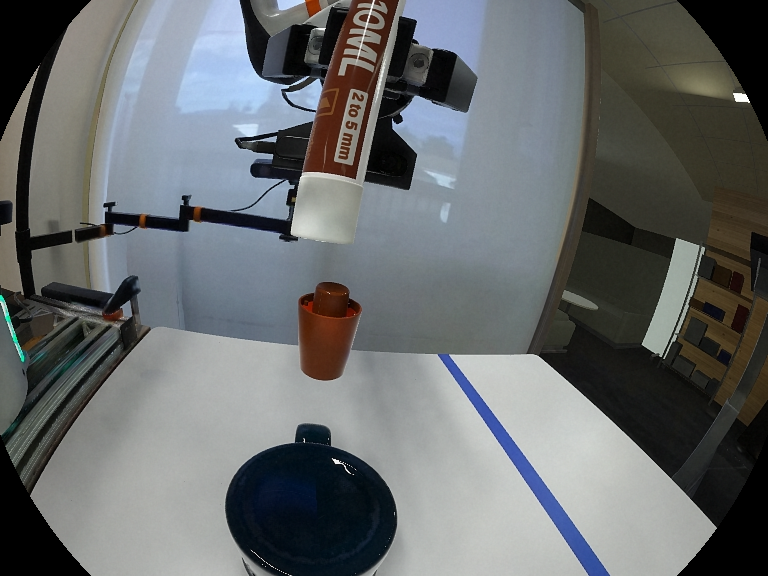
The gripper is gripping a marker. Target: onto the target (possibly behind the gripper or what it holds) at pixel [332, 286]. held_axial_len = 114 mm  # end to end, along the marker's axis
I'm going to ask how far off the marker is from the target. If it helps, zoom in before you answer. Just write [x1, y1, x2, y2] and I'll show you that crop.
[190, 60, 460, 330]
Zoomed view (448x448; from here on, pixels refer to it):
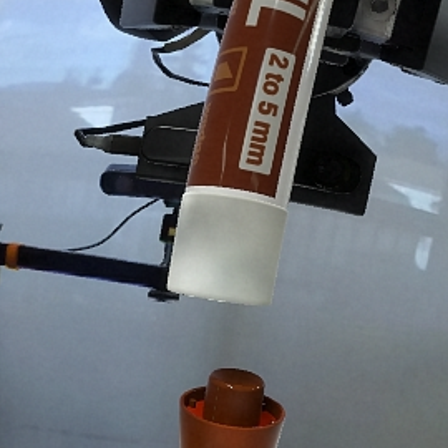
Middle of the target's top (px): (237, 376)
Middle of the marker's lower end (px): (218, 296)
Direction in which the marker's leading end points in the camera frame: [-0.18, 0.96, 0.21]
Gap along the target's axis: 0.0131 m
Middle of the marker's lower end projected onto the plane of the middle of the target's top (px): (208, 370)
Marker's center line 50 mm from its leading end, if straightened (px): (278, 14)
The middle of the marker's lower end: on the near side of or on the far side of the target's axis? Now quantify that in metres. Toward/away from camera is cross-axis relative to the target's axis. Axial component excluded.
Far side, 0.0011 m
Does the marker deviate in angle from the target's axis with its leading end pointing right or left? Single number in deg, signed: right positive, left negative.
0
